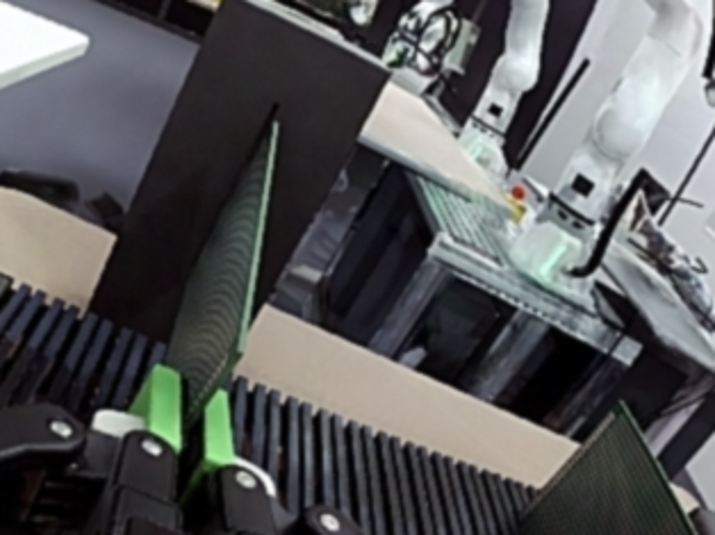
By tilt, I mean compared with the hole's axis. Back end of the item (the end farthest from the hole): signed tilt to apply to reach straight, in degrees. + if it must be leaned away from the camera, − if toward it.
-10°
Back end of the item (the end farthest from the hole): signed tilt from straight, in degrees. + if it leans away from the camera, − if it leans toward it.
10°
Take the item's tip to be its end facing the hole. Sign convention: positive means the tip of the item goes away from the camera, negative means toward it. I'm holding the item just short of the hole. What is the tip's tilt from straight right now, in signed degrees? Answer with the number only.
-10
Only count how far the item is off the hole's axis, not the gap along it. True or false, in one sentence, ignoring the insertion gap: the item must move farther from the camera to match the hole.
False, it must not move farther from the camera.
